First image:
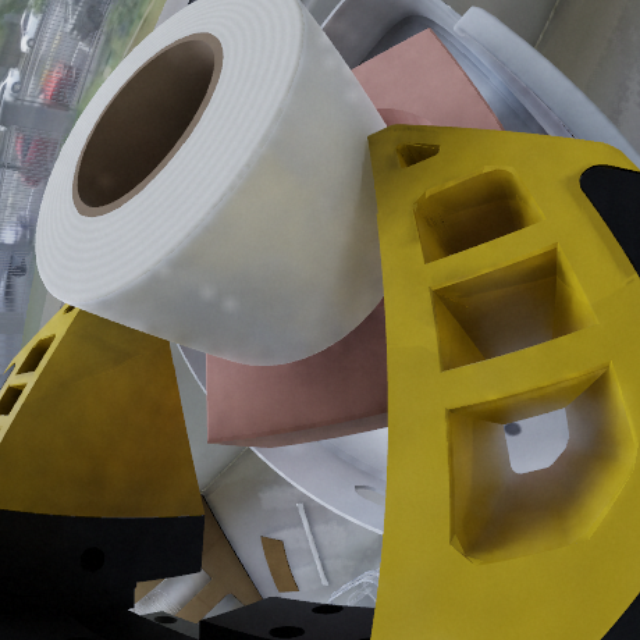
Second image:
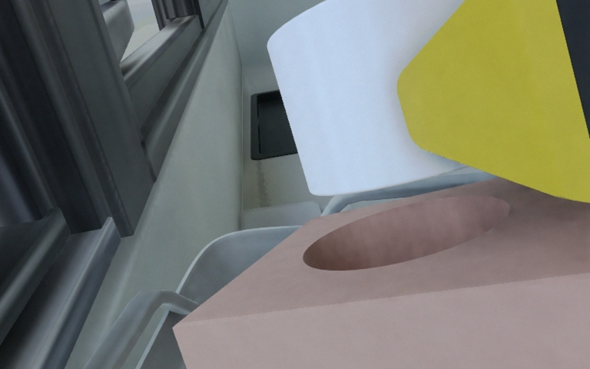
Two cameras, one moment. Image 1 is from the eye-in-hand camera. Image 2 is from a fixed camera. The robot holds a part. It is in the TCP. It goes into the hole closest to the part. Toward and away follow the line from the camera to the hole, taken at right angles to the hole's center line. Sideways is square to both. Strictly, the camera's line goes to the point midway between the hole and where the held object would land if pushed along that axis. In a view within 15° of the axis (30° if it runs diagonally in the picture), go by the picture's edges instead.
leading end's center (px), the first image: (278, 225)
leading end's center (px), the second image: (421, 160)
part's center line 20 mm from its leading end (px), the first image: (222, 181)
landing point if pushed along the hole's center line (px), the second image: (441, 231)

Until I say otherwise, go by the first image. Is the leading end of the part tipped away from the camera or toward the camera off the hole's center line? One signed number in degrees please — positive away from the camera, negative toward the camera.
1
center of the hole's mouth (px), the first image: (348, 200)
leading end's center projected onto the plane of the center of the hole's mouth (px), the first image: (321, 259)
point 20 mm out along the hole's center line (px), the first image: (312, 160)
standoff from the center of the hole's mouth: 20.8 mm
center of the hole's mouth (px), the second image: (400, 228)
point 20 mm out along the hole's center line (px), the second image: (382, 168)

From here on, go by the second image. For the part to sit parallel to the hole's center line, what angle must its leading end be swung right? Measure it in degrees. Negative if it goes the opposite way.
1
